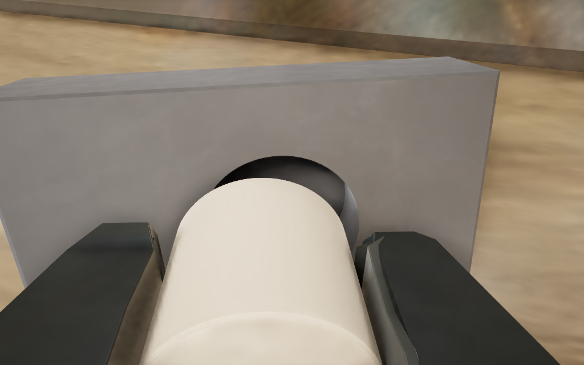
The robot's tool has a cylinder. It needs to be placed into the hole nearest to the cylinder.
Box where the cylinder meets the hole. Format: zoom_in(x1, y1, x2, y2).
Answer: zoom_in(40, 35, 370, 365)
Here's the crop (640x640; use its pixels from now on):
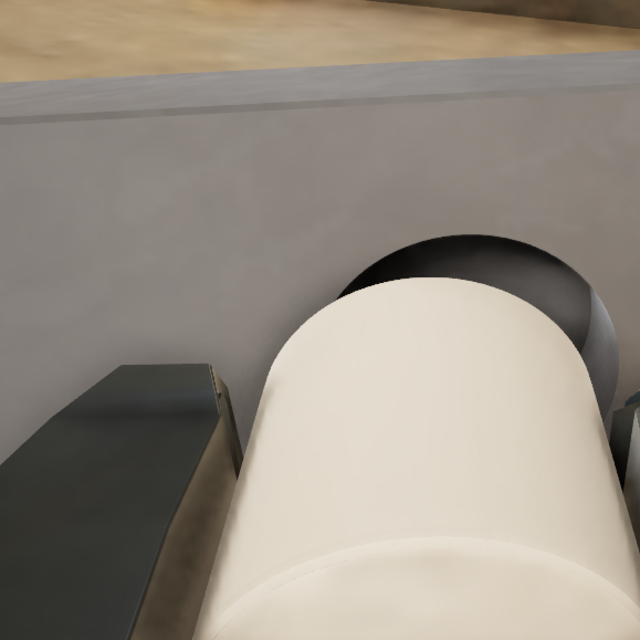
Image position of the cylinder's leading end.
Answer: (430, 417)
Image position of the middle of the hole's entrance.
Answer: (467, 376)
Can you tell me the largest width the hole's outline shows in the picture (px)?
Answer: 308
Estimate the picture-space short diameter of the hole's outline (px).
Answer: 263
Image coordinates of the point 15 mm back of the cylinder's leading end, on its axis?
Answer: (430, 535)
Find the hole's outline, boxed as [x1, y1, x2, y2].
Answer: [311, 234, 618, 499]
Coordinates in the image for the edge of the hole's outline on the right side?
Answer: (619, 363)
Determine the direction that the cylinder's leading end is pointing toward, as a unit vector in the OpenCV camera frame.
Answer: [-0.06, -0.46, 0.88]
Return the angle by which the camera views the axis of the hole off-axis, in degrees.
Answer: 29
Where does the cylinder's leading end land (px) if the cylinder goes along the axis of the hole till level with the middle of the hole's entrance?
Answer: (428, 359)
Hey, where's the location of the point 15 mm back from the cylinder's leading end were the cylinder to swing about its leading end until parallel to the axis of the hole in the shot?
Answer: (433, 522)
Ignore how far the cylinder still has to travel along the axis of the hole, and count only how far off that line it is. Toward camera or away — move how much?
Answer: 2.5 mm away from the camera.
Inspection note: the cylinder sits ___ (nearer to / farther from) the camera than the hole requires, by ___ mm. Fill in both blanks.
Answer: Nearer to, 2.5 mm
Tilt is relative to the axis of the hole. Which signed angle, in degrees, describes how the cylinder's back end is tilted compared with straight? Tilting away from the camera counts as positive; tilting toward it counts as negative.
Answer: +5°
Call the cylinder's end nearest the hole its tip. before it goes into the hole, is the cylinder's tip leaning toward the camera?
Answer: yes
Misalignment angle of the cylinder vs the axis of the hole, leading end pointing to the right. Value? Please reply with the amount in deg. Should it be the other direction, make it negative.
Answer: +1
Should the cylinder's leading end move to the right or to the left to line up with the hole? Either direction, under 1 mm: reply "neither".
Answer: Right
